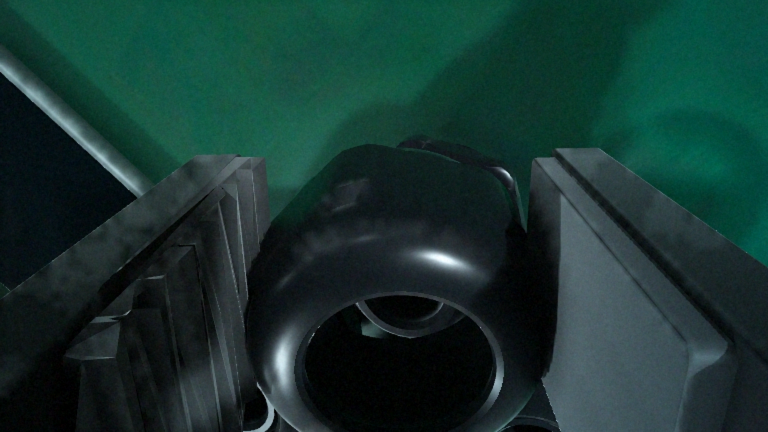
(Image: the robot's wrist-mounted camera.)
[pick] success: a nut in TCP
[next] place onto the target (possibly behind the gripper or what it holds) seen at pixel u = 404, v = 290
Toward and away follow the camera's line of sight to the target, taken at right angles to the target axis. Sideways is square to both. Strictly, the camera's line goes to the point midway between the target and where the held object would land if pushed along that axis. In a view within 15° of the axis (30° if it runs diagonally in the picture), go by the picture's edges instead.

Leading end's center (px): [395, 257]
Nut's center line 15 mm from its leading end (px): [397, 315]
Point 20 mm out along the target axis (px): [371, 355]
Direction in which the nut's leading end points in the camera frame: [0.01, -0.47, 0.88]
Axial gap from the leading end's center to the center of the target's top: 9.3 mm
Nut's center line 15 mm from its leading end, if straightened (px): [367, 305]
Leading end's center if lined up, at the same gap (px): [390, 317]

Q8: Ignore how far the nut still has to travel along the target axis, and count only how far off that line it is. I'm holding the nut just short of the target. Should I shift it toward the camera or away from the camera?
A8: I should shift it away from the camera.

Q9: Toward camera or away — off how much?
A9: 10.9 mm toward the camera.

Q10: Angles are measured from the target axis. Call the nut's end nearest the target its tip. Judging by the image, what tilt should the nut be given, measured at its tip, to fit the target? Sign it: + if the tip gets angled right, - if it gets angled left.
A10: 17°
